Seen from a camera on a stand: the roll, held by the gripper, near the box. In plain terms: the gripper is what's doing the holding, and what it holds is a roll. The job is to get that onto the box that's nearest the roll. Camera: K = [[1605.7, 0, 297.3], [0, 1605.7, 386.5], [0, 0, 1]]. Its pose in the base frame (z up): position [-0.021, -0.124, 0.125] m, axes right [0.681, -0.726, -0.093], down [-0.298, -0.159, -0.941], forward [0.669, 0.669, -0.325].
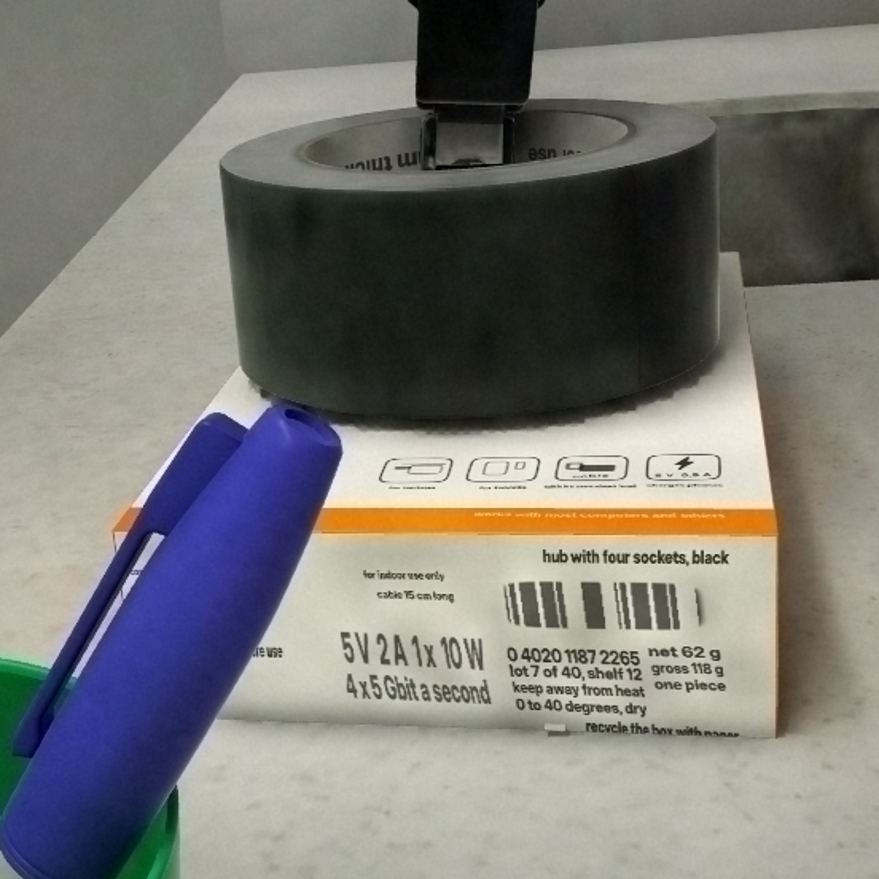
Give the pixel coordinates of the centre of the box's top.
(484, 364)
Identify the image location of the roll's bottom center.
(475, 339)
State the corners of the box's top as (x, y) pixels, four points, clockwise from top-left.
(313, 265), (740, 251), (781, 535), (108, 530)
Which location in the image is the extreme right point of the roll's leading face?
(716, 325)
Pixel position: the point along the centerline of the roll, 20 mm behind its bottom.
(470, 260)
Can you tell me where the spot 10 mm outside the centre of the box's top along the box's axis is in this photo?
(482, 324)
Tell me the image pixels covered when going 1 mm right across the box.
4.2
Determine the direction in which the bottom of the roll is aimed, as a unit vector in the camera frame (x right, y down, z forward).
[0.09, 0.95, 0.31]
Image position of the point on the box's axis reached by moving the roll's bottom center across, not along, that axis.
(484, 352)
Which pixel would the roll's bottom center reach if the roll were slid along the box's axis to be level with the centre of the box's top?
(475, 351)
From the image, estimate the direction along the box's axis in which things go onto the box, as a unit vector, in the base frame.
[0.00, 0.00, -1.00]
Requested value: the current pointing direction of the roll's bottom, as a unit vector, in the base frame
[-0.02, -0.01, -1.00]
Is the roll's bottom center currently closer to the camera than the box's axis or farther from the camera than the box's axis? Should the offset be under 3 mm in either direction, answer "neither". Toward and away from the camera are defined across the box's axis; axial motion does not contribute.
Farther
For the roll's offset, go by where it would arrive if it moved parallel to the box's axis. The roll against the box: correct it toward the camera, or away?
toward the camera
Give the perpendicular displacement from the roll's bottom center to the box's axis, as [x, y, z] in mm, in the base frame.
[-7.3, -8.2, 0.0]
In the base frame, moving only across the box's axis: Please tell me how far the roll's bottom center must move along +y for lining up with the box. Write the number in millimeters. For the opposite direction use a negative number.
-8.2
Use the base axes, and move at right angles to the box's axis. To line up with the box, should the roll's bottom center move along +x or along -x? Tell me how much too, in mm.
7.3 mm -x
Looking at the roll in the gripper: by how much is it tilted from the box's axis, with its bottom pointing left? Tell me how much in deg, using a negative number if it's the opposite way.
0
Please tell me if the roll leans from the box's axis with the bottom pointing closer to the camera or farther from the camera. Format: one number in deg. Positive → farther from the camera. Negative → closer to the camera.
-1
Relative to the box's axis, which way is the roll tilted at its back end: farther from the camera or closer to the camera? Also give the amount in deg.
1° farther
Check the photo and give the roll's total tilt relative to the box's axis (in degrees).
1
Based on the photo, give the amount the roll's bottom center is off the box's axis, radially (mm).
11.0
